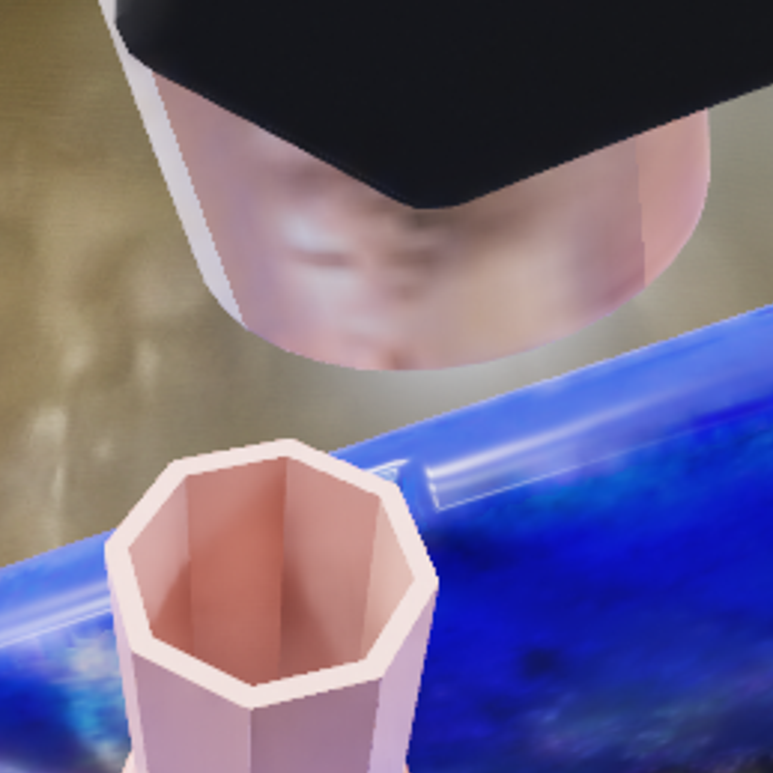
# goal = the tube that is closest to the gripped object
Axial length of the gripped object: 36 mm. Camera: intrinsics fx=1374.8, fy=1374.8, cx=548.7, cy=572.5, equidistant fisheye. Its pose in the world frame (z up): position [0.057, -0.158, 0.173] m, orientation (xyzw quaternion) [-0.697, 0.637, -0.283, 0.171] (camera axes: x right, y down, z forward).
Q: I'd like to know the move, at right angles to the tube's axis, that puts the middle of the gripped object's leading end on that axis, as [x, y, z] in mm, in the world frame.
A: [-5.0, 7.5, 0.0]
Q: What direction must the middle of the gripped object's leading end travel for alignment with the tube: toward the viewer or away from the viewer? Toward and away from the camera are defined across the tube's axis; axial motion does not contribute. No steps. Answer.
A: toward
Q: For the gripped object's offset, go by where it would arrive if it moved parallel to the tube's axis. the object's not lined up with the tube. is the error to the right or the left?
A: to the right
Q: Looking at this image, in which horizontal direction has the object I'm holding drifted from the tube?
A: To the right.
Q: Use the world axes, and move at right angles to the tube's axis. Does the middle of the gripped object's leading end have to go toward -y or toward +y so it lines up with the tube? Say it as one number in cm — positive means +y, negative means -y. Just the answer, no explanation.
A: 0.75
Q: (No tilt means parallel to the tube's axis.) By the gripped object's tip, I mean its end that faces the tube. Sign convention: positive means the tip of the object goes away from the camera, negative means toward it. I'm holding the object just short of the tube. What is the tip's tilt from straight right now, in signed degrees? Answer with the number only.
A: 2
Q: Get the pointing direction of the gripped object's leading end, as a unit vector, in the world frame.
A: [0.06, -0.28, -0.96]
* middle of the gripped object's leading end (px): (449, 189)
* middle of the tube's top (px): (270, 564)
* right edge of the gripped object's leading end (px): (709, 166)
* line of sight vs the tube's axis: 37°
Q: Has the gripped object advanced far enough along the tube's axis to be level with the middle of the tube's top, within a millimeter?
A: no
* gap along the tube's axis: 2.61 cm
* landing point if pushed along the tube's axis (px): (398, 517)
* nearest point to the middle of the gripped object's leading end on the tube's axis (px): (285, 230)
